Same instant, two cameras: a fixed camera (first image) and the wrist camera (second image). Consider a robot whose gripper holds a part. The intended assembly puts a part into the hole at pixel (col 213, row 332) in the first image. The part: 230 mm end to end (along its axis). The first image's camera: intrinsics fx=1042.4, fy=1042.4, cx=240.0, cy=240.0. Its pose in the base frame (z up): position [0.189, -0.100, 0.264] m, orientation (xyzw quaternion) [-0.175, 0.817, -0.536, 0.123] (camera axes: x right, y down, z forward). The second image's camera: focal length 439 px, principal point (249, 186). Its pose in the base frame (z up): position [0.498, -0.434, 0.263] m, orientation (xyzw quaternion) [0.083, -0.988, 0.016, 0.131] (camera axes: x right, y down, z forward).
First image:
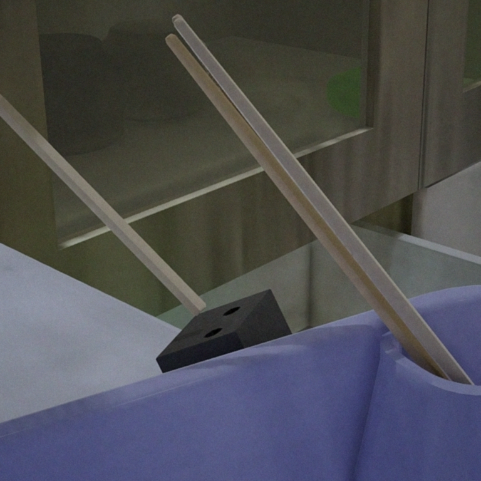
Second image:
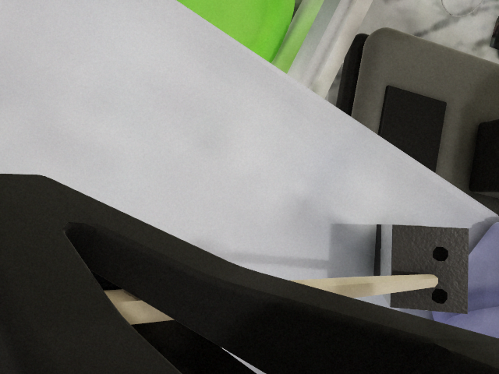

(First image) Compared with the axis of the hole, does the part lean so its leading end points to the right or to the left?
Right
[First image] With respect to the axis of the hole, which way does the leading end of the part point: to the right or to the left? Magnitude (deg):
Right, 18 degrees
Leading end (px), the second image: (432, 280)
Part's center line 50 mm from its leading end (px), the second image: (403, 283)
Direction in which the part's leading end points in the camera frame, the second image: [0.56, 0.15, 0.81]
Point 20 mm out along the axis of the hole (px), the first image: (189, 285)
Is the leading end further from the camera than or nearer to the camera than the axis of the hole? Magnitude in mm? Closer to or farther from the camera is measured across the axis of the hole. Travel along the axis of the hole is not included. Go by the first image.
Further, 9 mm
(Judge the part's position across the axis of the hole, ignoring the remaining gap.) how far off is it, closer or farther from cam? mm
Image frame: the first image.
farther, 9 mm
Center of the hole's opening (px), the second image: (439, 296)
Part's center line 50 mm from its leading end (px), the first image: (110, 218)
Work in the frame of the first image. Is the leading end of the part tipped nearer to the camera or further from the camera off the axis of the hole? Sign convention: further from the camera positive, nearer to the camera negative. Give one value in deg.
-15
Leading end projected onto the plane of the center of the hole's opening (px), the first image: (209, 327)
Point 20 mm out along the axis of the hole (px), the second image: (449, 303)
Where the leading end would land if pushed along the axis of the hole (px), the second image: (429, 278)
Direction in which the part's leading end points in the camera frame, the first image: [0.70, 0.71, -0.06]
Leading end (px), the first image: (201, 311)
